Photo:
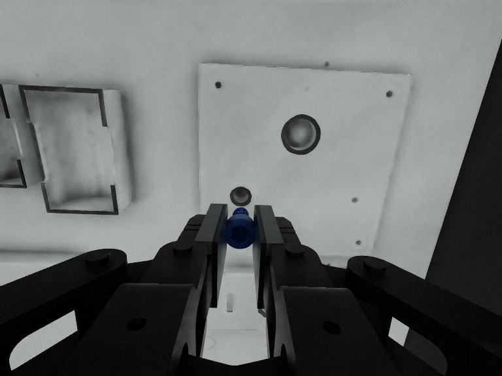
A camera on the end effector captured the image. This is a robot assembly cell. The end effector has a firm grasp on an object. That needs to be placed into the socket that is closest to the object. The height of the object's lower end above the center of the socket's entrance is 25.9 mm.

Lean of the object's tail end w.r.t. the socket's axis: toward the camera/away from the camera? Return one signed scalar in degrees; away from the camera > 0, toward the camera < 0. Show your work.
If it were straight, the object would be seen about 25° from end-on
It's seen about 15° from end-on
Its tail end leans 25 - 15 = 10° toward the camera, so its leading end points away from the camera
Answer: -10
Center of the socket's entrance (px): (240, 196)
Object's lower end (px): (240, 215)
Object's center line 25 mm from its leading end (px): (240, 231)
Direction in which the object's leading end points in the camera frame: [-0.03, -0.16, 0.99]
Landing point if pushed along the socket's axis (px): (241, 196)
